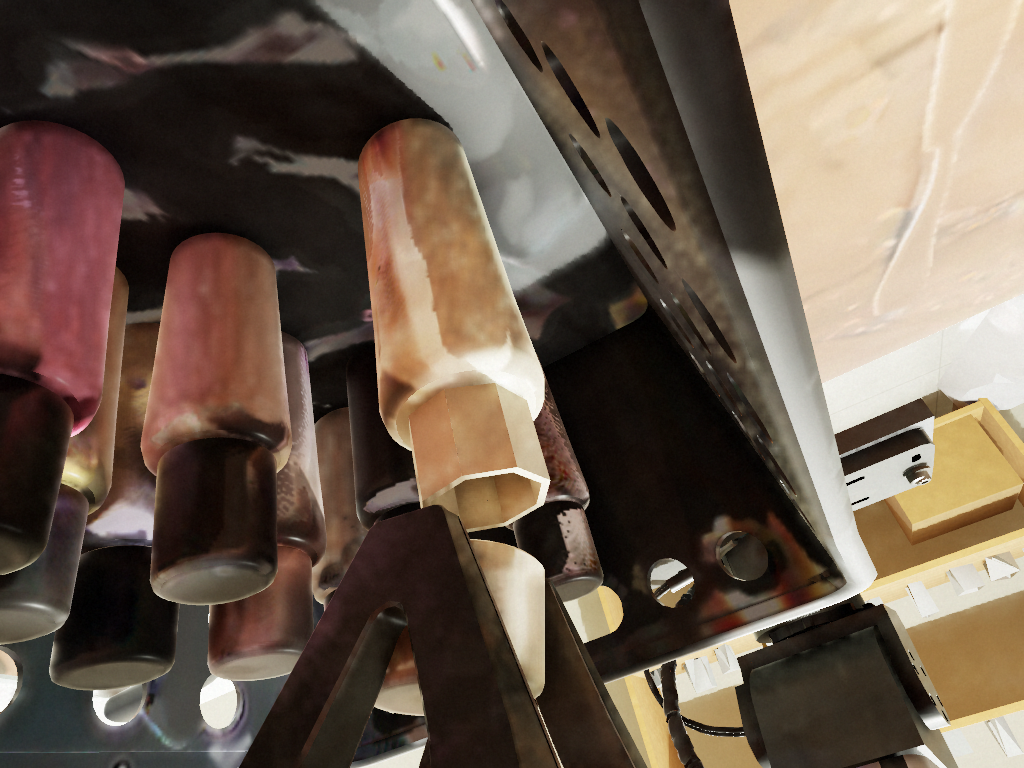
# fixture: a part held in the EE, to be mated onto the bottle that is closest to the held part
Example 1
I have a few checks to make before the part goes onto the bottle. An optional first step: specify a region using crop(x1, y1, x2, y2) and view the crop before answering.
crop(300, 380, 650, 730)
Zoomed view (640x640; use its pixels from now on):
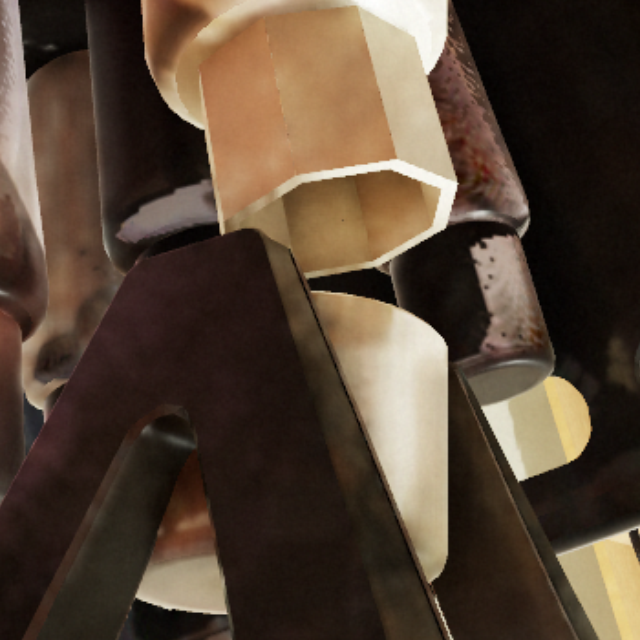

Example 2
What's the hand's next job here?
Swing the part's rear end 12.3° right and 2.5° away from the camera, pivoting on its leading end. Move the part 6.1 mm right and 6.0 mm towards the camera. Then push it straight on.
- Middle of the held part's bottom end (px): [296, 346]
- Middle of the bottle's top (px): [340, 224]
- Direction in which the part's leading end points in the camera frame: [-0.01, -0.79, 0.62]
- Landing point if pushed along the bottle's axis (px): [281, 266]
